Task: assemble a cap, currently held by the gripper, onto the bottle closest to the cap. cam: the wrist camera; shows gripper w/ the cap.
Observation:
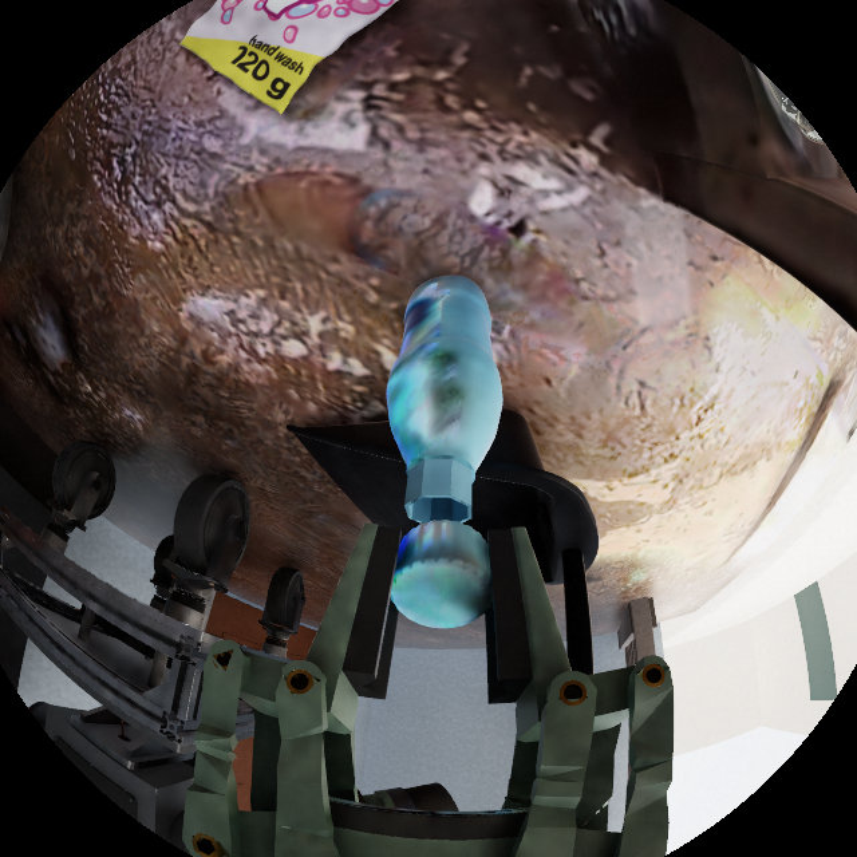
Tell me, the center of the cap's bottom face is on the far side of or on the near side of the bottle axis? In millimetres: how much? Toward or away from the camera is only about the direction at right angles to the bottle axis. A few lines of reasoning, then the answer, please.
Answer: Leading end at (443, 557), bottle at (438, 512)
Gap along the axis ≈ 19.5 mm
Pushed straight on, it lands at (446, 508)
Its miss has a component of 4.4 px to the near side
Scale that way ≈ 1.29 px/mm
Offset = 4.4 / 1.29 = 3.4 mm
Answer: Near side, 3.4 mm
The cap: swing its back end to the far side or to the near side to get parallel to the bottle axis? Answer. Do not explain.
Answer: Far side
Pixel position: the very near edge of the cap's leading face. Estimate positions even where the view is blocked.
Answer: (446, 518)
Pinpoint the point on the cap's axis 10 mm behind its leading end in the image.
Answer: (442, 577)
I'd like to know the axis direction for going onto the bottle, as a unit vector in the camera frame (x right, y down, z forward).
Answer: [0.07, -0.73, 0.68]
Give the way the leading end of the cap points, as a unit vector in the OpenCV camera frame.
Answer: [0.07, -0.28, 0.96]
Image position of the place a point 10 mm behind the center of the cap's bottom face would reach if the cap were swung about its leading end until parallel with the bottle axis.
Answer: (442, 585)
